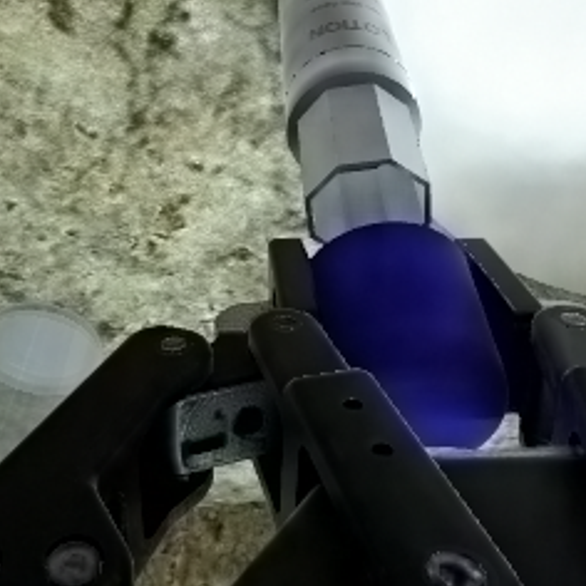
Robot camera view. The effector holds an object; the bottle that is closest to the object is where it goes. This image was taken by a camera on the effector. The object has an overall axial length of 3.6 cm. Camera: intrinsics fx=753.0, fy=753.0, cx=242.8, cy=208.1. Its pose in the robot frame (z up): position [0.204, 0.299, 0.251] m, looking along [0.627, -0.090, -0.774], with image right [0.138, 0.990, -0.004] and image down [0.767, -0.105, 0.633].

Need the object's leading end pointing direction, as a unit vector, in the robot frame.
[0.01, -0.02, -1.00]
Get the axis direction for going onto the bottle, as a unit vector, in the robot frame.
[0.00, 0.00, -1.00]
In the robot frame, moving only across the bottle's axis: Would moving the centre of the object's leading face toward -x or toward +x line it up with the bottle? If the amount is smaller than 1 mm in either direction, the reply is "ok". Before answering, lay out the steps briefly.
Move to the right ≈ 0.0 mm, along [-0.11, 0.99, 0.00]
Move away from the viewer ≈ -4.7 mm, along [0.99, 0.11, 0.00]
x: 0.0 × -0.11 + -4.7 × 0.99 = -4.7 mm
Final answer: -x
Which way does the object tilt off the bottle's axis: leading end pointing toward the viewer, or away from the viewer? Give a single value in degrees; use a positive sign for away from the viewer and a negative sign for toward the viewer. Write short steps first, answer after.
If it were straight, the object would be seen about 46° from end-on
It's seen about 45° from end-on
Its back end leans 46 - 45 = 1° toward the viewer, so its leading end points away from the viewer
Final answer: 1
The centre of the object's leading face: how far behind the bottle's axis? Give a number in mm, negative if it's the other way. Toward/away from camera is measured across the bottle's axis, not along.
4.7
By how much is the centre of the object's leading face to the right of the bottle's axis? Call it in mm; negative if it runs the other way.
0.0
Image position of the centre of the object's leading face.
(383, 287)
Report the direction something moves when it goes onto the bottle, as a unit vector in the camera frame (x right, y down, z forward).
[0.00, -0.63, 0.77]
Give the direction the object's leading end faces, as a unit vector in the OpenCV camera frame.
[-0.01, -0.62, 0.78]
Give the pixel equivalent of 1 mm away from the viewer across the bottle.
3.3
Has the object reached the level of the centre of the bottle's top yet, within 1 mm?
No
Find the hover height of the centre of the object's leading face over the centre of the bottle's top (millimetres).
19.5
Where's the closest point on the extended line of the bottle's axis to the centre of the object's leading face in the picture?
(380, 271)
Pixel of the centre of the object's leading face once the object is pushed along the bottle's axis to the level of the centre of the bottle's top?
(371, 227)
